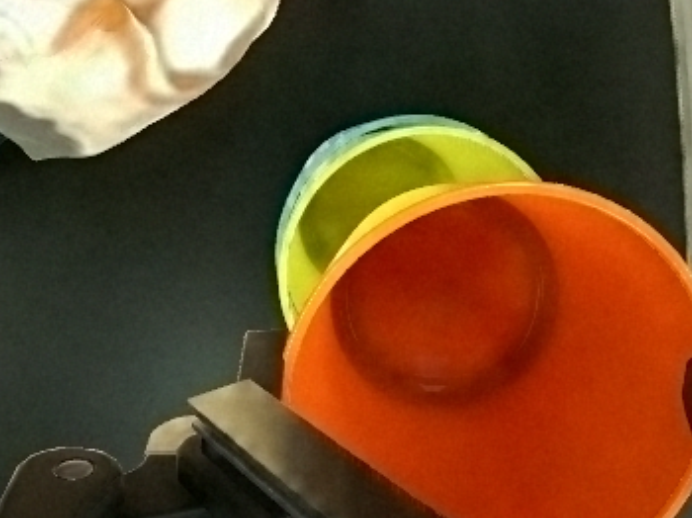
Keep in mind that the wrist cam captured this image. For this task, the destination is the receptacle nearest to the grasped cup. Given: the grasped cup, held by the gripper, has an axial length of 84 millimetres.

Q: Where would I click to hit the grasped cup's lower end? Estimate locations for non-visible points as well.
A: (443, 295)
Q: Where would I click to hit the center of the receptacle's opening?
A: (428, 274)
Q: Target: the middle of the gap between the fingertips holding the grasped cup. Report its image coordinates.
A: (485, 359)
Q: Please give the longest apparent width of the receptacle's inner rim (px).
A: 280
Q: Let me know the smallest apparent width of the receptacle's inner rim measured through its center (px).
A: 263
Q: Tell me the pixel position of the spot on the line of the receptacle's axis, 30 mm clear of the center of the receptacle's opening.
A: (454, 307)
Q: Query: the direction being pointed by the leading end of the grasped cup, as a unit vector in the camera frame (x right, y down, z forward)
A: [-0.03, -0.20, 0.98]
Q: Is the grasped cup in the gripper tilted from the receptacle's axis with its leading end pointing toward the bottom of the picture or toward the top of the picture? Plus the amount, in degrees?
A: 2° down
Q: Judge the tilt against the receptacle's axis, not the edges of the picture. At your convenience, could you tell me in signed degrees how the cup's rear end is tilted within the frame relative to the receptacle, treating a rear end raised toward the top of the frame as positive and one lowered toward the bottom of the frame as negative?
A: +2°
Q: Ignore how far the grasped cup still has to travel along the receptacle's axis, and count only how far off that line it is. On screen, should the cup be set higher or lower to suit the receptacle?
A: higher
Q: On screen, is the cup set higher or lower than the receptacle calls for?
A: lower
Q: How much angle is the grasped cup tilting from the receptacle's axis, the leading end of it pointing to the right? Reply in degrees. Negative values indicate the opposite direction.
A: 5
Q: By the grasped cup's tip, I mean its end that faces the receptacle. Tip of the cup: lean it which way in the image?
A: Left
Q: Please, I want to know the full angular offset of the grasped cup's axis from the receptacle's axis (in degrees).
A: 6
